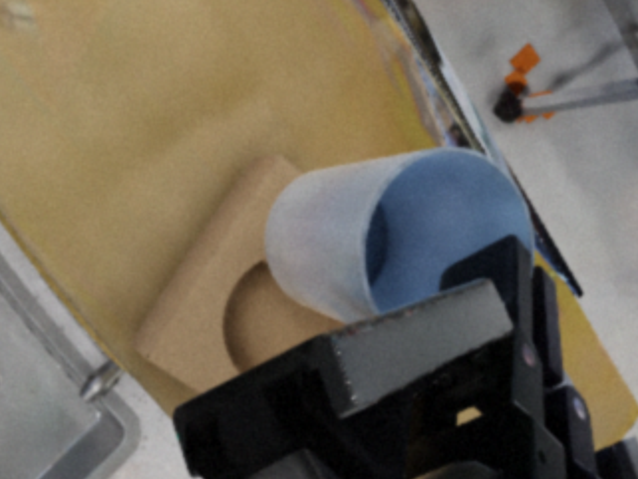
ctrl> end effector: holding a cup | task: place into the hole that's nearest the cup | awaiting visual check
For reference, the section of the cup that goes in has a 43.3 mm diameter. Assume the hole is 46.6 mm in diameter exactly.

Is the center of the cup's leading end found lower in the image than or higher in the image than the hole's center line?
higher
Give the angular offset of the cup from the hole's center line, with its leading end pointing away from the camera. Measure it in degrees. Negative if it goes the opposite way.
-1
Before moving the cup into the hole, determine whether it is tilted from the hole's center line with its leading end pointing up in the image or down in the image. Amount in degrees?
0 degrees
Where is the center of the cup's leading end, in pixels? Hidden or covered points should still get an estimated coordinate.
[328, 239]
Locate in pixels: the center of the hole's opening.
[289, 324]
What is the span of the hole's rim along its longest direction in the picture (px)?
140 px
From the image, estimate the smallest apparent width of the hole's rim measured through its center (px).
127 px
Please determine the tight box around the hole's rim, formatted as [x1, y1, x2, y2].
[223, 254, 350, 393]
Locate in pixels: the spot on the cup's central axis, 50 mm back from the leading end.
[419, 249]
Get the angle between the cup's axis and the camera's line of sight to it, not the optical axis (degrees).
26 degrees
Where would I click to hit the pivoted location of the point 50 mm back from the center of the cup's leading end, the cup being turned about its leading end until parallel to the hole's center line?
[417, 250]
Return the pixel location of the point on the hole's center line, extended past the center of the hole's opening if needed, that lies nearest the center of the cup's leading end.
[326, 338]
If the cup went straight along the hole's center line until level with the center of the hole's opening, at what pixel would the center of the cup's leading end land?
[290, 234]
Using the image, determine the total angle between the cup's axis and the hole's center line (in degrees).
1 degree
